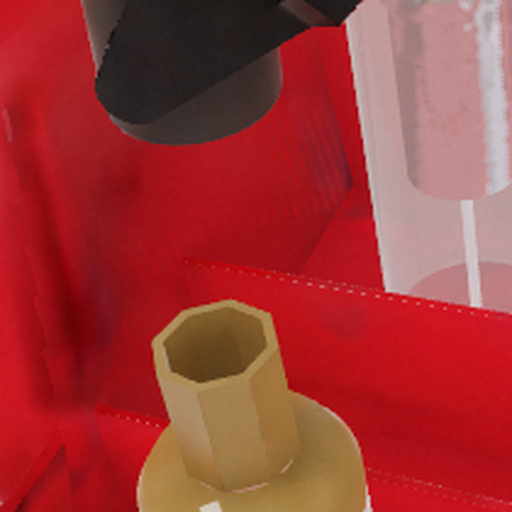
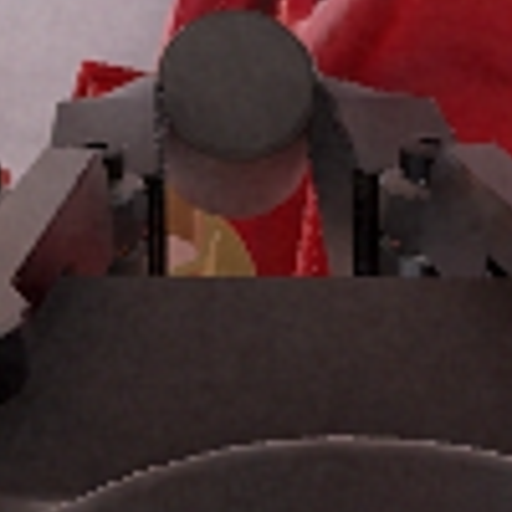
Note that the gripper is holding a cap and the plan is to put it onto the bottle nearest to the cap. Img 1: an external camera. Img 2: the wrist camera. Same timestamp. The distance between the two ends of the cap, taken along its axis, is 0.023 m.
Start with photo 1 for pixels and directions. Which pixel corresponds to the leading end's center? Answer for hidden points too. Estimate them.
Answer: (194,96)
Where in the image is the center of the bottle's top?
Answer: (214,344)
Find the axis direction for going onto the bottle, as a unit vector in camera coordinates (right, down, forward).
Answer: [0.18, 0.77, 0.61]
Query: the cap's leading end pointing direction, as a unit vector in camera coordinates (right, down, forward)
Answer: [0.12, 0.76, 0.64]
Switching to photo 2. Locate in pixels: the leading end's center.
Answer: (232,146)
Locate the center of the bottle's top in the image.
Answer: (162,227)
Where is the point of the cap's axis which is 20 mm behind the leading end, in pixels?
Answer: (236,90)
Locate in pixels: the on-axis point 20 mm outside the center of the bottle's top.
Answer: (163,175)
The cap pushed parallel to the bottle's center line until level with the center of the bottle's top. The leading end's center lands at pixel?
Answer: (224,235)
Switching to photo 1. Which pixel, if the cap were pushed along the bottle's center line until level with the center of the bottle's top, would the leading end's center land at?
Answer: (241,294)
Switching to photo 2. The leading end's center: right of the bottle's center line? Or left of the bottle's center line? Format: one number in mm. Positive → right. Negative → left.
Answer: +9.9
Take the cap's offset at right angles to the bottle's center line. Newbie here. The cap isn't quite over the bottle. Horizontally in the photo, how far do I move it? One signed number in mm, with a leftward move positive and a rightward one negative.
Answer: +9.9 mm
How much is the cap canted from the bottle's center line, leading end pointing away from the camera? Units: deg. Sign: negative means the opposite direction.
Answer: +3.6
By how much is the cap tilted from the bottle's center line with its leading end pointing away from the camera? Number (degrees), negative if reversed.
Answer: +3.6
